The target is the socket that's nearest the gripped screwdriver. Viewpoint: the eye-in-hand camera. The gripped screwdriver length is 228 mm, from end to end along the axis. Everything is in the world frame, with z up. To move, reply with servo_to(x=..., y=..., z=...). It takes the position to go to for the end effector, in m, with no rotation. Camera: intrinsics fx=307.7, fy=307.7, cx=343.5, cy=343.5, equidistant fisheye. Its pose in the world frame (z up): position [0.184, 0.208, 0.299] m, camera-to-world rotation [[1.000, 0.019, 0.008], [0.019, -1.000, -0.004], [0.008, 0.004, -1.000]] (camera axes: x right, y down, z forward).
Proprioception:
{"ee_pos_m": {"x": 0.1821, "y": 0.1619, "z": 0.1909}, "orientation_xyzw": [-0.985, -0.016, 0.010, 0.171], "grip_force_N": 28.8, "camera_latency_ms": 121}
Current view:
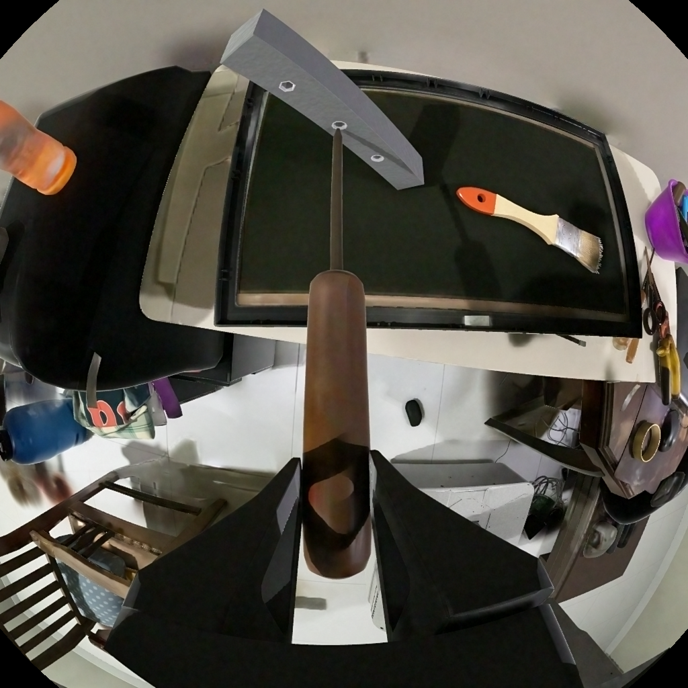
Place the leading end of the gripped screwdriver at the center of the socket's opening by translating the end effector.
servo_to(x=0.1829, y=0.1639, z=0.1924)
